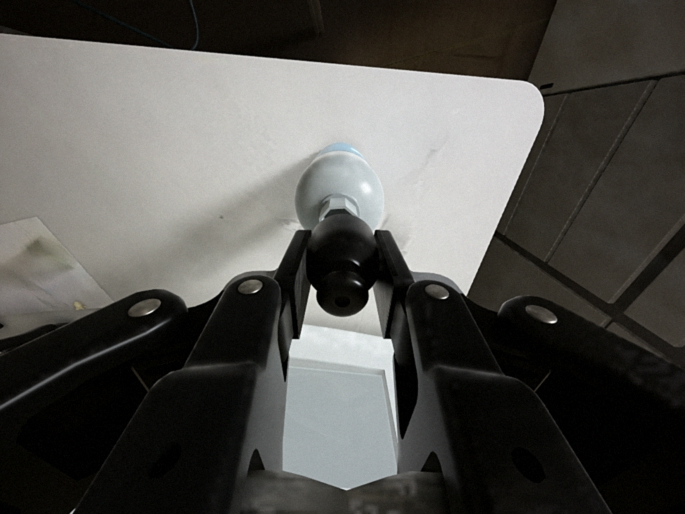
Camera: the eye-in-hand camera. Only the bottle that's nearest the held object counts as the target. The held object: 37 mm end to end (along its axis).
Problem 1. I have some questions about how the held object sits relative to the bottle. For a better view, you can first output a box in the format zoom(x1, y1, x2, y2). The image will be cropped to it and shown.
zoom(260, 180, 440, 360)
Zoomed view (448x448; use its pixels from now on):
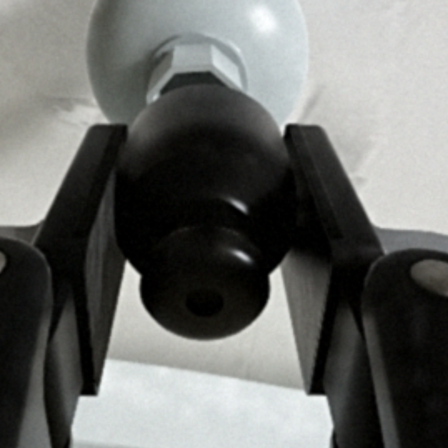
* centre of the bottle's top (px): [195, 111]
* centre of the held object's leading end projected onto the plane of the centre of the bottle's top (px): [204, 98]
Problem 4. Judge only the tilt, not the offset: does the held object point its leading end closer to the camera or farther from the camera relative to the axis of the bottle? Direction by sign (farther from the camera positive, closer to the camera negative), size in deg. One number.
0
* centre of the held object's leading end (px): [204, 157]
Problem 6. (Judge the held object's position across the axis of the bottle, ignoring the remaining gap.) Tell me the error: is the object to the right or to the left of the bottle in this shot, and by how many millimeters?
To the right, 2 millimeters
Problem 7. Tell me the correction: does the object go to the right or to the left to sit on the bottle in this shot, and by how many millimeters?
To the left, 2 millimeters
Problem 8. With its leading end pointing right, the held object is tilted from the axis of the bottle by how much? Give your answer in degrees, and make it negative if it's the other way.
0
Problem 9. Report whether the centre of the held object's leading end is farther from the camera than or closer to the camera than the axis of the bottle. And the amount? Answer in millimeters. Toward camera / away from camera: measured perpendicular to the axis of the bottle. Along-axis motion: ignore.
closer, 3 mm
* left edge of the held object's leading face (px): [125, 157]
